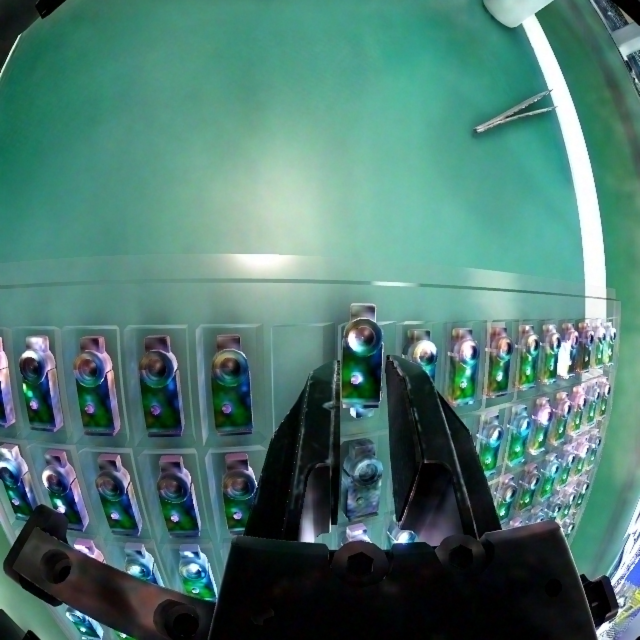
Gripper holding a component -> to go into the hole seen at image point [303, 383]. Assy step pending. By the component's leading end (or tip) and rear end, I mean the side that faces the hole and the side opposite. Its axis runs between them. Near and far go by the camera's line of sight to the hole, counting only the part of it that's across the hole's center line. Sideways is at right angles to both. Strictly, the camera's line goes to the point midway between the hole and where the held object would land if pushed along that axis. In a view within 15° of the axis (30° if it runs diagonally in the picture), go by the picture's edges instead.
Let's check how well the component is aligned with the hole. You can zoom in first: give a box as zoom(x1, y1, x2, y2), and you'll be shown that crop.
zoom(230, 220, 520, 510)
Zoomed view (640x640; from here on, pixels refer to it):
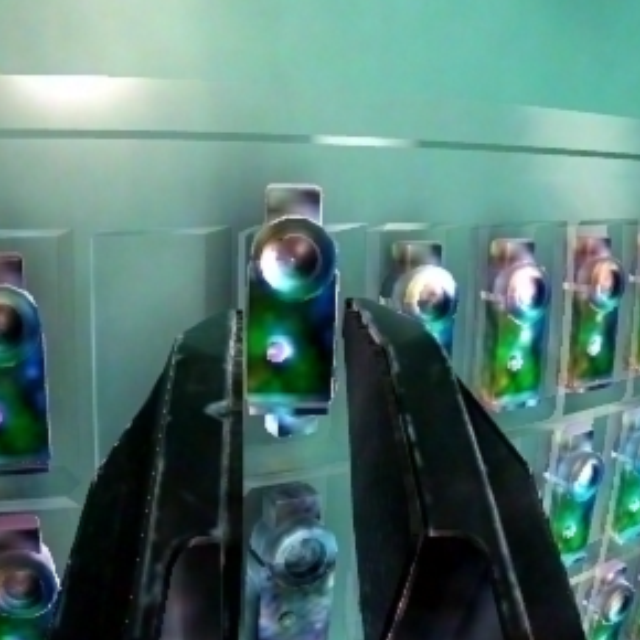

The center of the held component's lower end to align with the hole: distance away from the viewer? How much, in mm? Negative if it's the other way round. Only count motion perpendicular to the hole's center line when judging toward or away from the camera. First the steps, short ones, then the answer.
Leading end at (289, 293), hole at (162, 361)
Gap along the axis ≈ 4.7 mm
Pushed straight in, it lands at (277, 289)
Its miss has a component of 64.5 px away from the viewer
Scale that way ≈ 6.05 px/mm
Offset = 64.5 / 6.05 = 10.7 mm
Answer: -10.7

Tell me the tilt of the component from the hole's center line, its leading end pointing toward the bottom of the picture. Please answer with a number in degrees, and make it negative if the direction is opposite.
-14

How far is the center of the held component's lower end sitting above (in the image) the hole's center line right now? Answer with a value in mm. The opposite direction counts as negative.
18.4

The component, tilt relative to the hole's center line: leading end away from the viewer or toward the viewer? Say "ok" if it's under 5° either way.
Away

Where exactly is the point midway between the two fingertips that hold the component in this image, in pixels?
(290, 312)

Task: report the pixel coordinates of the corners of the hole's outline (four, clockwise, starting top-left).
(89, 227), (231, 225), (228, 477), (96, 491)

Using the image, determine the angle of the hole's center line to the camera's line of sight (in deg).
20°

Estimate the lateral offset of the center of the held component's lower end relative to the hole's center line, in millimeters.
21.2 mm

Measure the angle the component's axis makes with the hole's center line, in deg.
21°
